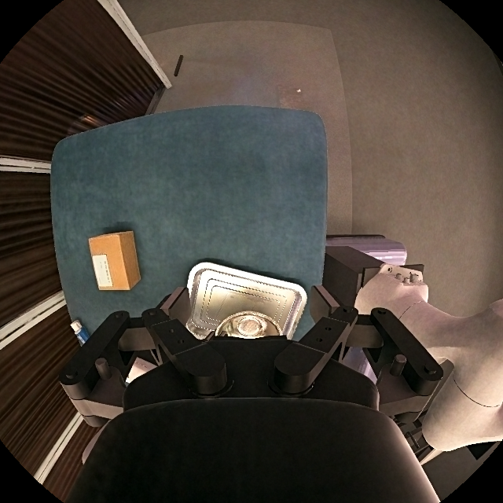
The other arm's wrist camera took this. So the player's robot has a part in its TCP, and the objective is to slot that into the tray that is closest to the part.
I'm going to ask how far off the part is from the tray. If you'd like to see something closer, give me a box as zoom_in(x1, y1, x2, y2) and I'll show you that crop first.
zoom_in(130, 180, 350, 400)
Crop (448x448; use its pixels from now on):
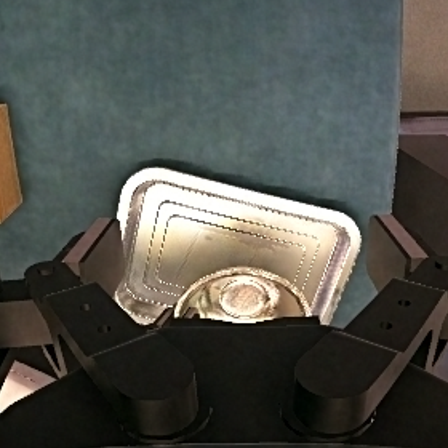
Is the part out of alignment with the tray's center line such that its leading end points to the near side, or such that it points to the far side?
Near side
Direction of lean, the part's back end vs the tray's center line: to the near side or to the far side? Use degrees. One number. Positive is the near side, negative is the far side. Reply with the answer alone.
-5
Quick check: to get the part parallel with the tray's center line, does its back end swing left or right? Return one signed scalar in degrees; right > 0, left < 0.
3
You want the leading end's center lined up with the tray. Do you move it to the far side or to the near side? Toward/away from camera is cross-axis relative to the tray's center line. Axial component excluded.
Near side
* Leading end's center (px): [243, 298]
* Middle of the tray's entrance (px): [229, 273]
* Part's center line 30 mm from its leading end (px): [243, 317]
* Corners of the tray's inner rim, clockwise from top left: [137, 173], [357, 228], [307, 350], [112, 307]
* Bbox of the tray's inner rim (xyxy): [112, 173, 357, 350]
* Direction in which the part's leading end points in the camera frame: [0.01, -0.30, 0.95]
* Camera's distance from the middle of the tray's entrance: 45.8 cm
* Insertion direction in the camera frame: [-0.03, -0.21, 0.98]
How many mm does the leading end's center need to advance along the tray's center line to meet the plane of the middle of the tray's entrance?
Can't tell exactly at this size: about 5 to 52 mm. A closer look would help.
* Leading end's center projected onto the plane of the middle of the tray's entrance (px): [243, 291]
